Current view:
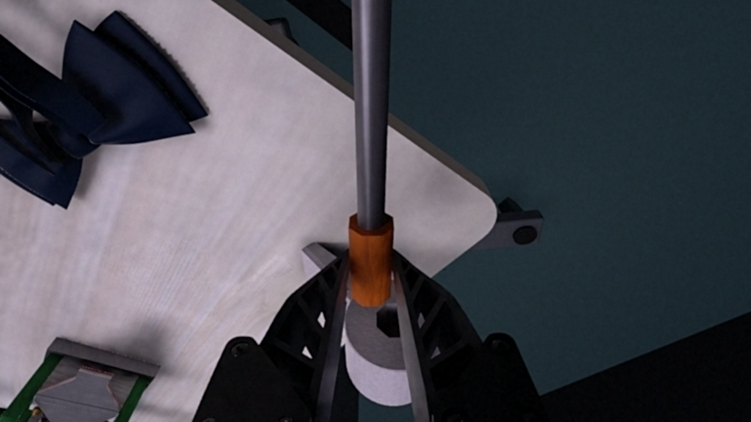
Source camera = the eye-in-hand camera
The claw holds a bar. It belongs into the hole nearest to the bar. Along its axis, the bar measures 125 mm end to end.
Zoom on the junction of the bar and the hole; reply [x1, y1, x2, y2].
[220, 152, 490, 422]
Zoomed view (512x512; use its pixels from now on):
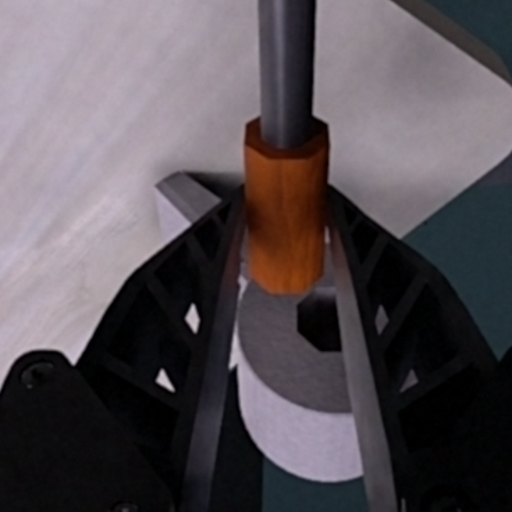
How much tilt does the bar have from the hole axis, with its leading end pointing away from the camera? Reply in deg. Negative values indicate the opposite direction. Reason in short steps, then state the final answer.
If it were straight, the bar would be seen about 37° from end-on
It's seen about 41° from end-on
Its back end leans 41 - 37 = 4° further from the camera, so its leading end points nearer to the camera
So: -4
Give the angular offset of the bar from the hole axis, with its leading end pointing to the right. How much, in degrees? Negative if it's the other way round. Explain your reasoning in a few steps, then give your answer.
Leading end at (286, 264)
50 mm back along its center line: (287, 85)
If it were straight, that would be at (290, 96)
The difference has a component of 5.0 px to the left
At about 5.37 px/mm, that's 5.0 / 5.37 = 0.9 mm
Its back end leans asin(0.9 / 50) = 1° that way, so its leading end points to the right
So: +1
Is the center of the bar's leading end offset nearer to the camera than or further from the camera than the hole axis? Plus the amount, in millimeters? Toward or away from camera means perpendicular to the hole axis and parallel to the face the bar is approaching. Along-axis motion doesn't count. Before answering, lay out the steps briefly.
Leading end at (286, 264), hole at (333, 318)
Gap along the axis ≈ 27.3 mm
Pushed straight in, it lands at (285, 329)
Its miss has a component of 15.1 px nearer to the camera
Scale that way ≈ 3.37 px/mm
Offset = 15.1 / 3.37 = 4.5 mm
So: 4.5 mm nearer
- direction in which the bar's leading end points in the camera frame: [-0.01, 0.82, 0.58]
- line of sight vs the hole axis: 33°
